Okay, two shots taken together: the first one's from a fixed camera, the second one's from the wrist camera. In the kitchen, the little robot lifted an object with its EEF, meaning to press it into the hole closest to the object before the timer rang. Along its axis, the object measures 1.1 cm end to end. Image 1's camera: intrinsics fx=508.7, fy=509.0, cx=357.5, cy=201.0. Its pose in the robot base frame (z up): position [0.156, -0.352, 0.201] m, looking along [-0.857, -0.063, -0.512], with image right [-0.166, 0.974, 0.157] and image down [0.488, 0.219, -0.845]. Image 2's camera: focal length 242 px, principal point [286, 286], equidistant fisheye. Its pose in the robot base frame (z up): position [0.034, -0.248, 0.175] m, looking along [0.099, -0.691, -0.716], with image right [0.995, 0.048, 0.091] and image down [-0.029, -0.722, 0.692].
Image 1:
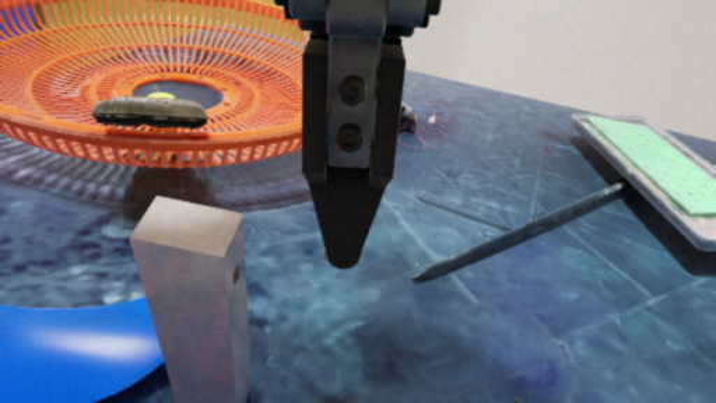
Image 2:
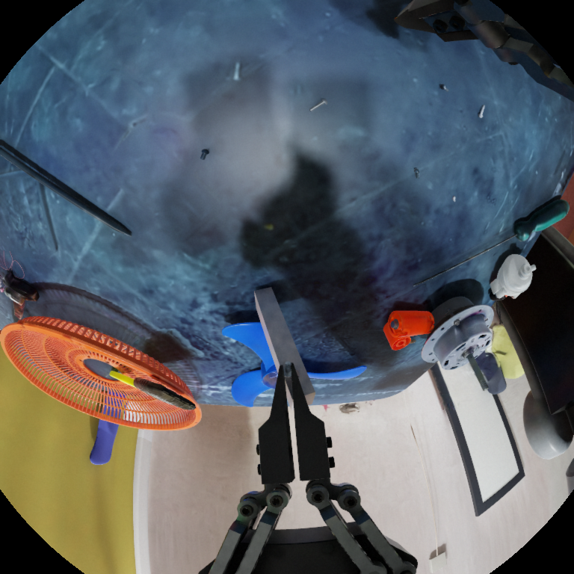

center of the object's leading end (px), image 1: [322, 250]
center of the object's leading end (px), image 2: [287, 373]
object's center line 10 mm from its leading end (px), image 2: [288, 364]
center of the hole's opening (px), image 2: [294, 374]
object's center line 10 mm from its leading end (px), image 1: [358, 258]
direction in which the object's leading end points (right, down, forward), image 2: [-0.01, 0.74, 0.67]
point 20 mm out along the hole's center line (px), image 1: [308, 287]
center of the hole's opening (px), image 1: [237, 272]

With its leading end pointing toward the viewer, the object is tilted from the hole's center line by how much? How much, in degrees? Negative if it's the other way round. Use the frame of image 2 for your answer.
2
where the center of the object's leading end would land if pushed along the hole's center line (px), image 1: [244, 234]
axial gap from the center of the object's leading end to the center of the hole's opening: 21.9 mm
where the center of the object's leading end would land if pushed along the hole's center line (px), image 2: [287, 388]

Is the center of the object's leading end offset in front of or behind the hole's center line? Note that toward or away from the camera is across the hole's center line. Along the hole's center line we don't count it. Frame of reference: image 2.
in front

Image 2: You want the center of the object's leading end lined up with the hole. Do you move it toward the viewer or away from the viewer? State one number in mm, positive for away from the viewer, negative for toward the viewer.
10.0
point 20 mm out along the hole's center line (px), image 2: [295, 359]
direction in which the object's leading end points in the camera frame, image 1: [-0.97, -0.23, 0.02]
